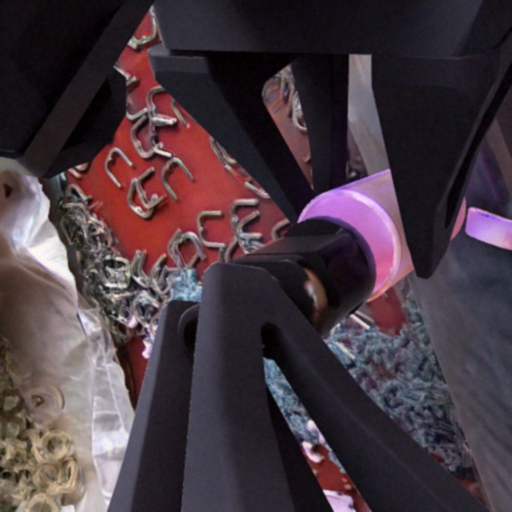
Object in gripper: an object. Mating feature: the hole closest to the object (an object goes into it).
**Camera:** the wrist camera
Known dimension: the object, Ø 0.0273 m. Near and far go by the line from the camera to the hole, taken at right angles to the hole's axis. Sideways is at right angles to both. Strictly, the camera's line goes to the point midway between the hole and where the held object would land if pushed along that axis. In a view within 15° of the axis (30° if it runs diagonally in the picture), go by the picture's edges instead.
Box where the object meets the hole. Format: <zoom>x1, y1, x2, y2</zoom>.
<zoom>210, 120, 460, 370</zoom>
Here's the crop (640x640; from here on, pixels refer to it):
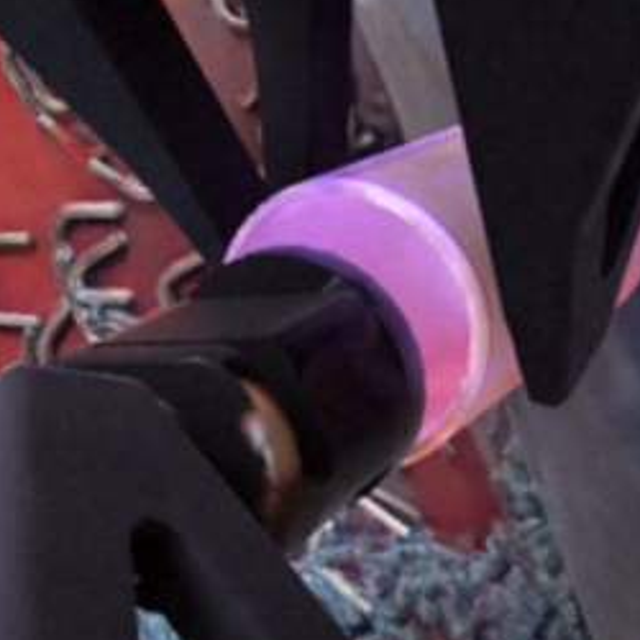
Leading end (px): (305, 372)
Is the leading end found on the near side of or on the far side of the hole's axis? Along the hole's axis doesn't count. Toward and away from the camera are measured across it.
Far side
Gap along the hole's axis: 0.0037 m
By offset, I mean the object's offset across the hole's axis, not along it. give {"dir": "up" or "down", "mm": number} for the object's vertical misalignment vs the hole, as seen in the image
{"dir": "down", "mm": 2.1}
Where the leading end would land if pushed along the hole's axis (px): (322, 362)
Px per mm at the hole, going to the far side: 8.3
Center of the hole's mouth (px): (341, 328)
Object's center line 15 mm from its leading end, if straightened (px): (230, 414)
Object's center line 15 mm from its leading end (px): (233, 416)
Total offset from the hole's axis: 0.0046 m
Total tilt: 1°
